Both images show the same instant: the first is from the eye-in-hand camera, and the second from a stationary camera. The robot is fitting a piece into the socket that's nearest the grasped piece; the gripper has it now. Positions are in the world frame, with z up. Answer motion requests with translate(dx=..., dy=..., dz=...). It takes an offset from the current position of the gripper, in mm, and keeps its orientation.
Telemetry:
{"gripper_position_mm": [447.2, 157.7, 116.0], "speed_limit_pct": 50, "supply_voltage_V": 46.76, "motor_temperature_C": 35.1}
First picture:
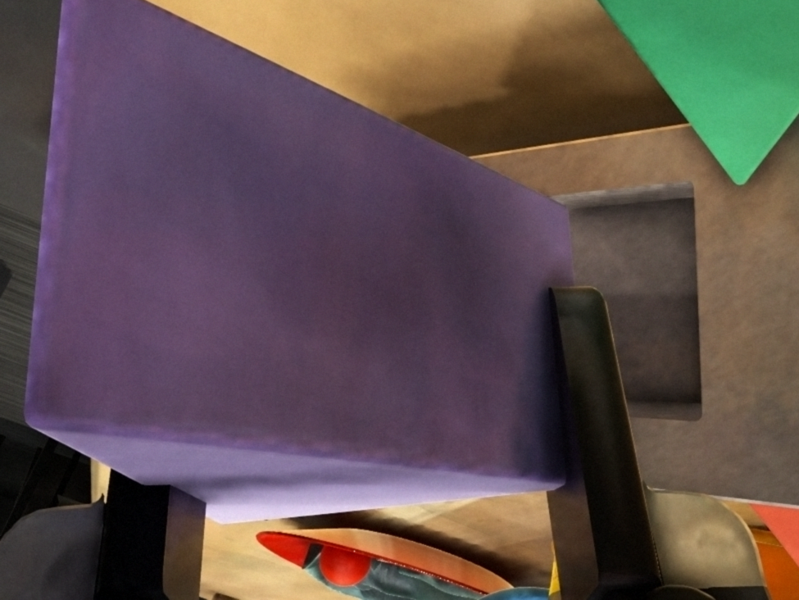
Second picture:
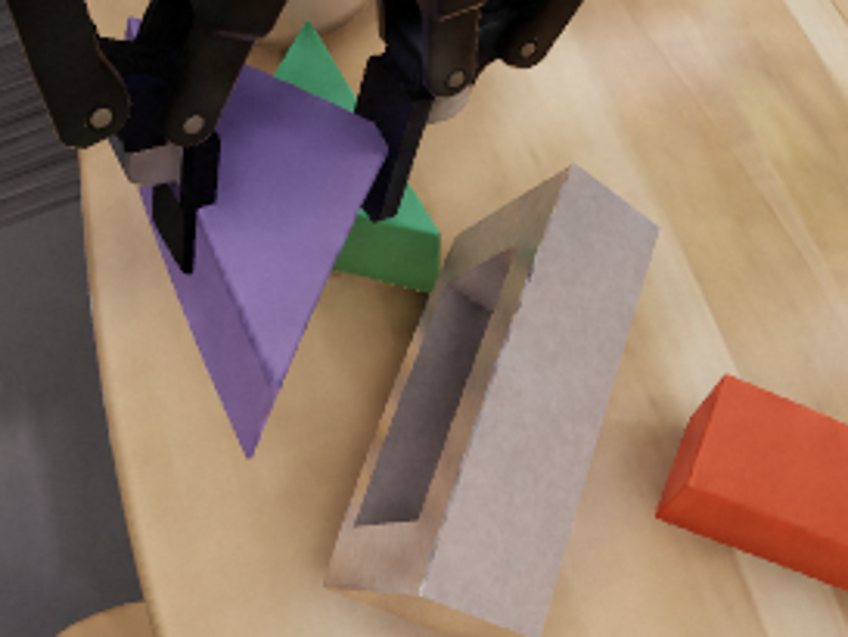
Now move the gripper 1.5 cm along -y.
translate(dx=0.0, dy=-15.0, dz=0.0)
